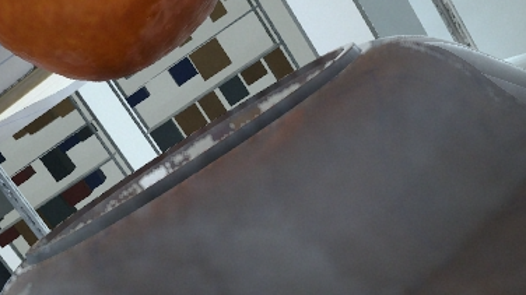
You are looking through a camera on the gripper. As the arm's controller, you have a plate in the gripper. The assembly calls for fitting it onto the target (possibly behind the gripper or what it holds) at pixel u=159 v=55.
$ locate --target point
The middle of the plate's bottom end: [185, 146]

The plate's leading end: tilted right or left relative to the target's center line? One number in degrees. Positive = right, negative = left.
1.4

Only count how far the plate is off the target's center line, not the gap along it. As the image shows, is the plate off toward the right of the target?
No

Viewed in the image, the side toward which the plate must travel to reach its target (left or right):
Right

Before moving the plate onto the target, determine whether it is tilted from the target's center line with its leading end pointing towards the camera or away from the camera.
Away
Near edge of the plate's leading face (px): [187, 162]
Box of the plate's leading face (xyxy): [23, 40, 354, 254]
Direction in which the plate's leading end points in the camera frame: [-0.54, -0.84, -0.09]
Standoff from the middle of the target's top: 25 mm
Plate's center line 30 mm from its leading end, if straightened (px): [243, 231]
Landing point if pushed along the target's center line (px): [134, 72]
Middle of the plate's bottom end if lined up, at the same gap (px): [209, 129]
